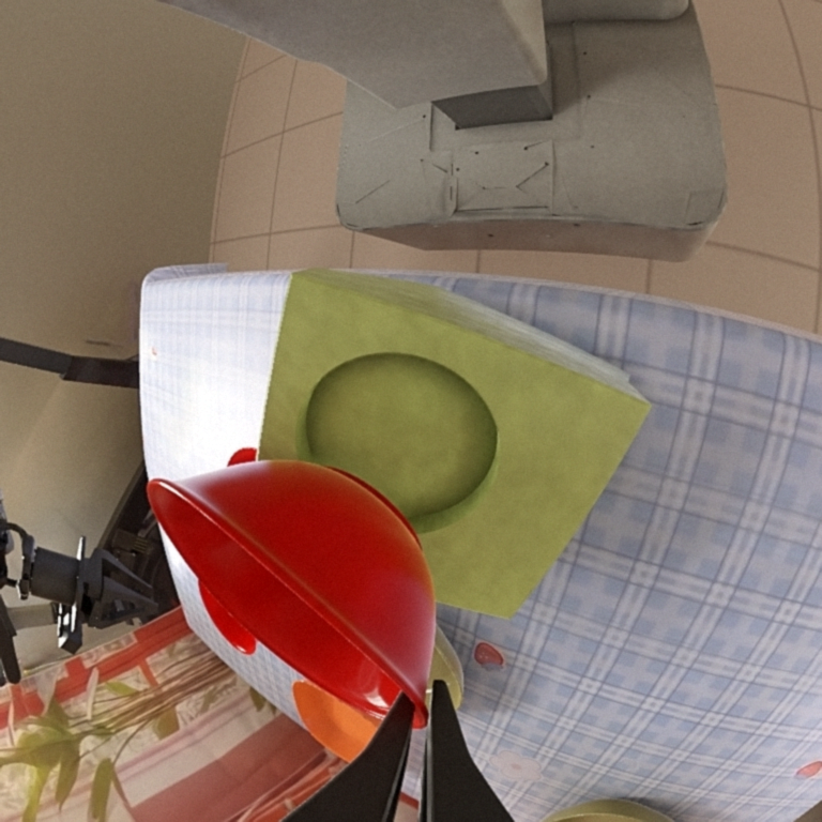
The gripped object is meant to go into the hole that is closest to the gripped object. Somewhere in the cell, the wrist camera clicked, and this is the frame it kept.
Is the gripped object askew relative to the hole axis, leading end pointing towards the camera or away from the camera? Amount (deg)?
Towards, 18°

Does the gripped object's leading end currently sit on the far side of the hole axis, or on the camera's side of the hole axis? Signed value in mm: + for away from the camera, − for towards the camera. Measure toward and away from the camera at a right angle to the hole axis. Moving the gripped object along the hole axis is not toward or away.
21

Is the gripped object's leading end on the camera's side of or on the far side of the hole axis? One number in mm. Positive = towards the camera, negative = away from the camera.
-21

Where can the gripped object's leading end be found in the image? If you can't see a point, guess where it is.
[357, 526]

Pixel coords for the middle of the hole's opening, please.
[394, 454]

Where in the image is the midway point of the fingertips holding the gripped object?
[424, 692]

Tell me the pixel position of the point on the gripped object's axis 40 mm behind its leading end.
[284, 607]

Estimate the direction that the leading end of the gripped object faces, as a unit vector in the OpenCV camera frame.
[0.51, -0.50, 0.70]

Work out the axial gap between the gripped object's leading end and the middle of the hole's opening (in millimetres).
22 mm

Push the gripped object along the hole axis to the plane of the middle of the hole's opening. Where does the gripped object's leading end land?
[369, 492]

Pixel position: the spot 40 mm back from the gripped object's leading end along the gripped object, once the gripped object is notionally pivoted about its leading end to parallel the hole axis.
[327, 612]

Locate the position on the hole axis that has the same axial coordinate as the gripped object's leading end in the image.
[384, 486]
